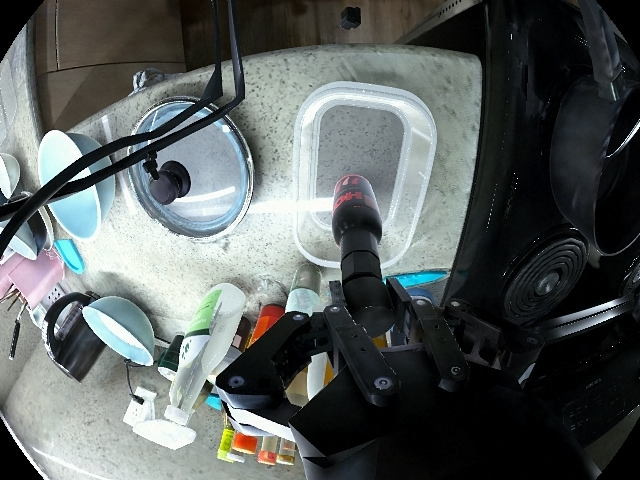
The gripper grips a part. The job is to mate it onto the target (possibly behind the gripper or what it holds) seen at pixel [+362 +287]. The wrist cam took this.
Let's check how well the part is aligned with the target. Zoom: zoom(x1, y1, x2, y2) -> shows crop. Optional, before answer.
zoom(320, 260, 420, 360)
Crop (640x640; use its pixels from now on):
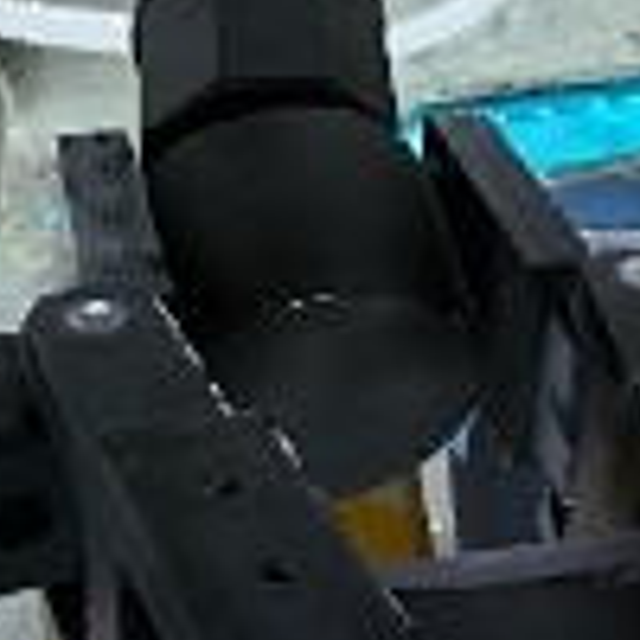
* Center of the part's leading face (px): x=273, y=228
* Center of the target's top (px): x=269, y=173
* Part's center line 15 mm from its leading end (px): x=299, y=331
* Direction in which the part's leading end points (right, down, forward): [-0.04, -0.52, 0.86]
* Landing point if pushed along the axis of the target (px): x=272, y=205
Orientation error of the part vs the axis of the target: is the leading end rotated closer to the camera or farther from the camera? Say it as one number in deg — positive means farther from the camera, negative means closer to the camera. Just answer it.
2
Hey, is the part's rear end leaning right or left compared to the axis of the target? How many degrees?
7° right
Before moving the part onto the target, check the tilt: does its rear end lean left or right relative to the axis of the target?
Right
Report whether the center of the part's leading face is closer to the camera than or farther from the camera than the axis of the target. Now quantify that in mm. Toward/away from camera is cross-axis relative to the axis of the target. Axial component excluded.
5 mm farther
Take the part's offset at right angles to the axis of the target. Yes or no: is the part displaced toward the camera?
No
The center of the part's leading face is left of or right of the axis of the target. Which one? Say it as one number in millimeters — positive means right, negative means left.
0
